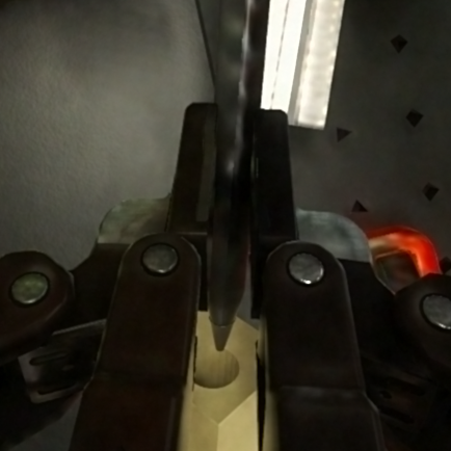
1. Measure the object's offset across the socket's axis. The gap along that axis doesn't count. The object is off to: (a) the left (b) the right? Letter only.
b
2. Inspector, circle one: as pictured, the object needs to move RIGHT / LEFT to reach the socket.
Left
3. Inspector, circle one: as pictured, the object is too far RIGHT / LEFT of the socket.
Right
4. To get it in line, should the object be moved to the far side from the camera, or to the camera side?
To the camera side, 3.1 mm.
